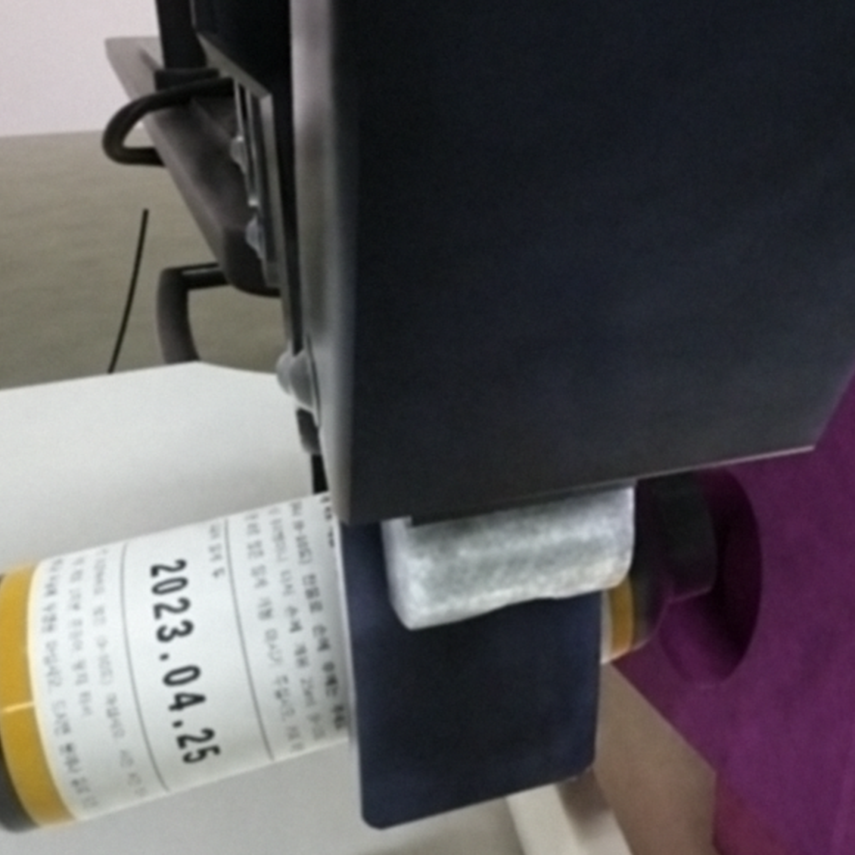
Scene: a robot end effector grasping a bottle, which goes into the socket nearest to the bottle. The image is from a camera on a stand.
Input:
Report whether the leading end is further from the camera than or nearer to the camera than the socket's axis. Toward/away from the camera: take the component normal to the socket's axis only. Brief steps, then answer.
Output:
Leading end at x=684, y=518, socket at x=701, y=573
Gap along the axis ≈ 5.3 mm
Pushed straight in, it lands at x=725, y=523
Its miss has a component of 21.3 px nearer to the camera
Scale that way ≈ 4.59 px/mm
Offset = 21.3 / 4.59 = 4.6 mm
So: nearer
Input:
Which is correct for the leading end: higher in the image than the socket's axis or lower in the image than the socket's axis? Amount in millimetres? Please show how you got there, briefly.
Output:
Leading end at x=684, y=518, socket at x=701, y=573
Gap along the axis ≈ 5.3 mm
Pushed straight in, it lands at x=725, y=523
Its miss has a component of 52.0 px toward the top of the picture
Scale that way ≈ 9.1 px/mm
Offset = 52.0 / 9.1 = 5.7 mm
So: higher, 5.7 mm
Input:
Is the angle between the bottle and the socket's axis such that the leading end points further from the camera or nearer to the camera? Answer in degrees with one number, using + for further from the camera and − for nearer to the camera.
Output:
-9
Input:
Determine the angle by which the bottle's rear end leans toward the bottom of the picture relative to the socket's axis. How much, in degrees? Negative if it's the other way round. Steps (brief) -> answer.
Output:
Leading end at x=684, y=518
50 mm back along its center line: x=210, y=646
If it were straight, that would be at x=205, y=472
The difference has a component of 177.8 px toward the bottom of the picture
At about 10.95 px/mm, that's 177.8 / 10.95 = 16.2 mm
Its rear end leans asin(16.2 / 50) = 19° that way, so its leading end points toward the top of the picture
So: 19
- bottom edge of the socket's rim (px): x=695, y=686
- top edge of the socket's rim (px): x=707, y=464
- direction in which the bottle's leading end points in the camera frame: [0.95, -0.20, 0.25]
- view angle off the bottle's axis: 71°
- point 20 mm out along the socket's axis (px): x=538, y=560
